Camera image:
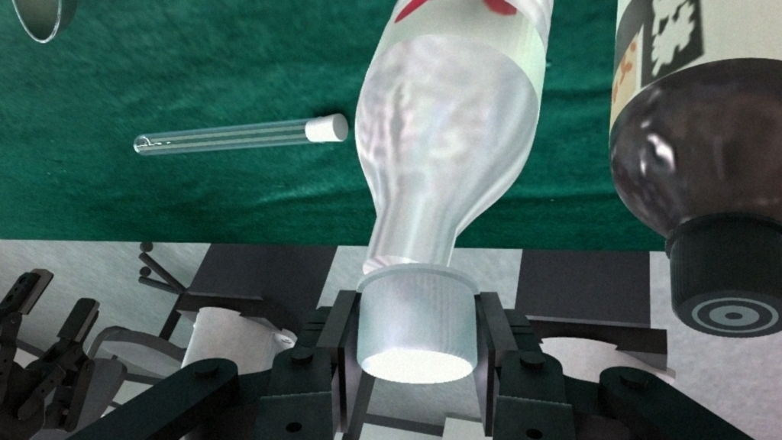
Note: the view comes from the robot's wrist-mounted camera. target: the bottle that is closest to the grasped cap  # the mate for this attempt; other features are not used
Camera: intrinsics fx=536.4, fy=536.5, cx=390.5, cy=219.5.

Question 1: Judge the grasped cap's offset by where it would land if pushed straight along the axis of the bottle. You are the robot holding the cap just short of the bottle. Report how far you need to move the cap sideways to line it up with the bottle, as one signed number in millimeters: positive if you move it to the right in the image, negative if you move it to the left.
-5.2 mm
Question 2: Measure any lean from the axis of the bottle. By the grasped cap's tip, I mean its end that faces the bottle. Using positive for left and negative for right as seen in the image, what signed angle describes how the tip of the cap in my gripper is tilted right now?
12°
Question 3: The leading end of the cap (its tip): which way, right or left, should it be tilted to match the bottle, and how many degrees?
Right, 12°
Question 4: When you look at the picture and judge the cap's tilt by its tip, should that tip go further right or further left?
The tip should go further right.
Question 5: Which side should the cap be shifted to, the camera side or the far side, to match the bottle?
The far side, 12.0 mm.
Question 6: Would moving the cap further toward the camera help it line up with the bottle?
No
